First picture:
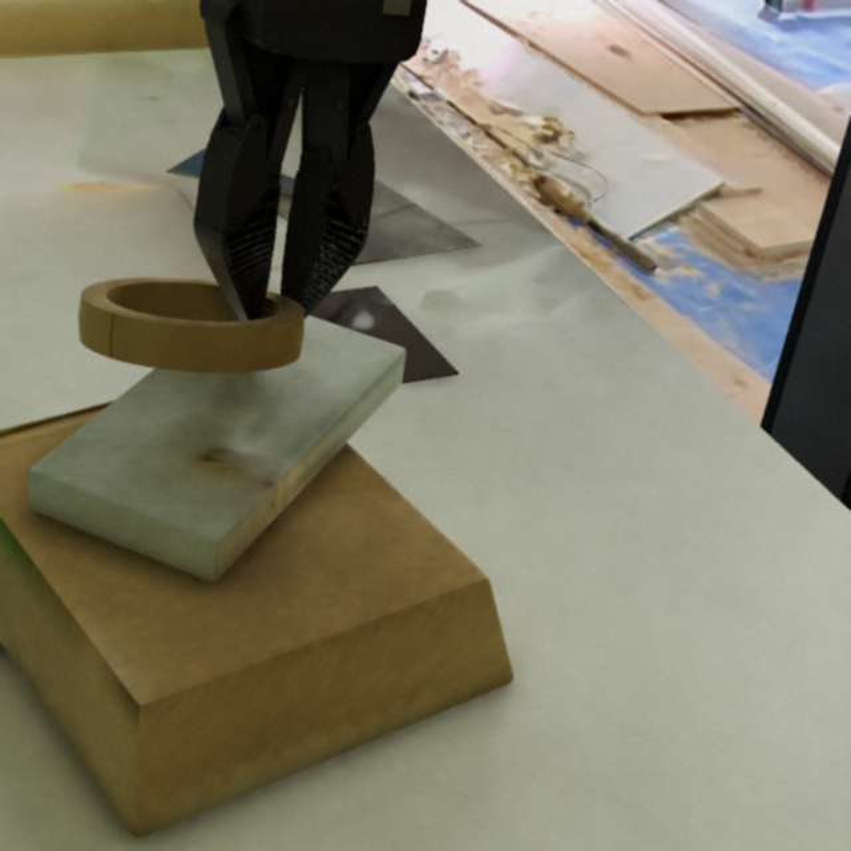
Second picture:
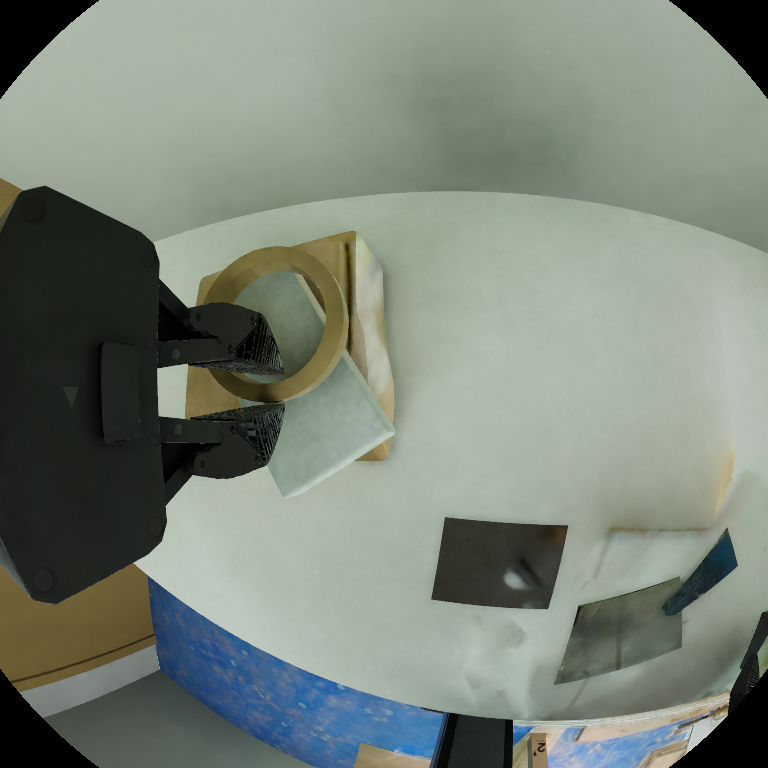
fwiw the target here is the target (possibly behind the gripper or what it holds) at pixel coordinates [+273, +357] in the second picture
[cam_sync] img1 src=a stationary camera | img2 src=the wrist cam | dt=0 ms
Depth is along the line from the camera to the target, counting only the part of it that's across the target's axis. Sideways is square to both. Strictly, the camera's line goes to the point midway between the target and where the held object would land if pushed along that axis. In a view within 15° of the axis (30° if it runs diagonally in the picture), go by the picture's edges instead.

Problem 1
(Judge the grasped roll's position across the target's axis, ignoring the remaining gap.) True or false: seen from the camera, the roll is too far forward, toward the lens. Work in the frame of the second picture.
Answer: True
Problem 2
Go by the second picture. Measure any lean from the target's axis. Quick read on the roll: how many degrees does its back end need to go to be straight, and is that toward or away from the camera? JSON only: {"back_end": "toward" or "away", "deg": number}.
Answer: {"back_end": "away", "deg": 17}
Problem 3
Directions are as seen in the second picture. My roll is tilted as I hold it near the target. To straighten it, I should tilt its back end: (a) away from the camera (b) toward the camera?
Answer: a
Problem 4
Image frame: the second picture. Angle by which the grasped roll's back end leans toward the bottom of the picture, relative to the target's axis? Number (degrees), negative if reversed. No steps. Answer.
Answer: +2
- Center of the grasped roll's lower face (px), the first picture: (191, 345)
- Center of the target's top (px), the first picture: (233, 402)
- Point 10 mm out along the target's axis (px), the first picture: (234, 383)
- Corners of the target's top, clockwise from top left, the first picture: (27, 467), (246, 292), (407, 346), (217, 542)
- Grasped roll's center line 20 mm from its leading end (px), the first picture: (194, 300)
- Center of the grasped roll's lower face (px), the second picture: (276, 326)
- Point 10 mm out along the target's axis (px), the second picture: (265, 353)
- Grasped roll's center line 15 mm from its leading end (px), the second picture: (267, 322)
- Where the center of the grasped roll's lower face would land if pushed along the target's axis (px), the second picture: (294, 336)
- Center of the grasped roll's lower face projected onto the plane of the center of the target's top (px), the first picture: (188, 389)
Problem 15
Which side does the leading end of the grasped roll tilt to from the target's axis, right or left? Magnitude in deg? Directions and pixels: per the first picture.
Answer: Left, 1 degree
